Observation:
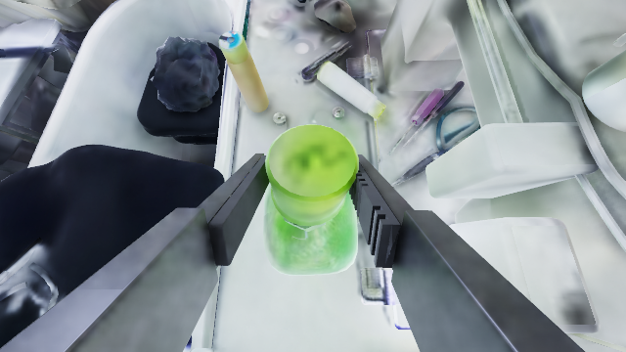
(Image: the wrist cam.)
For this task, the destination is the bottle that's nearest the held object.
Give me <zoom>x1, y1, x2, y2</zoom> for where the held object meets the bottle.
<zoom>250, 140, 360, 250</zoom>
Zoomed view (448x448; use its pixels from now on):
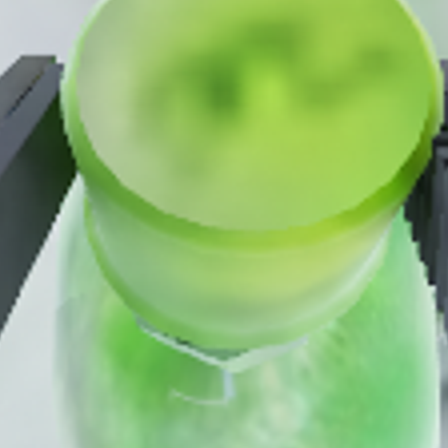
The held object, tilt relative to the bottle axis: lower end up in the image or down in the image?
down
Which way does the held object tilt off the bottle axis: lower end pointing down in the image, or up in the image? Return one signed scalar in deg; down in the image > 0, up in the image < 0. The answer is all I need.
10
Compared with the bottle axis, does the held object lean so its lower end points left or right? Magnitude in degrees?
2° left
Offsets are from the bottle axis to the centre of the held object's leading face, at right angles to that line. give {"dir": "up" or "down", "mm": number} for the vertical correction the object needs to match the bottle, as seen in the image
{"dir": "down", "mm": 3}
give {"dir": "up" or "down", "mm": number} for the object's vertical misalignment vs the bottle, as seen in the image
{"dir": "up", "mm": 3}
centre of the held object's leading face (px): (238, 202)
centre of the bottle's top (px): (225, 239)
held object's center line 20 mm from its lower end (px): (236, 124)
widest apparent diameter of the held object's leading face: 304 px
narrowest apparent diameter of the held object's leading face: 276 px
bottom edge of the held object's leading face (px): (237, 354)
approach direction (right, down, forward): [0.02, 0.29, 0.96]
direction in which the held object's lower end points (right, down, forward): [-0.01, 0.46, 0.89]
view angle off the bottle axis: 11°
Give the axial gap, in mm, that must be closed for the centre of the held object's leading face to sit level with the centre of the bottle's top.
Unclear from nearly end-on: about 4 to 16 mm. A side view would help.
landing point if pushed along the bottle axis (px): (241, 216)
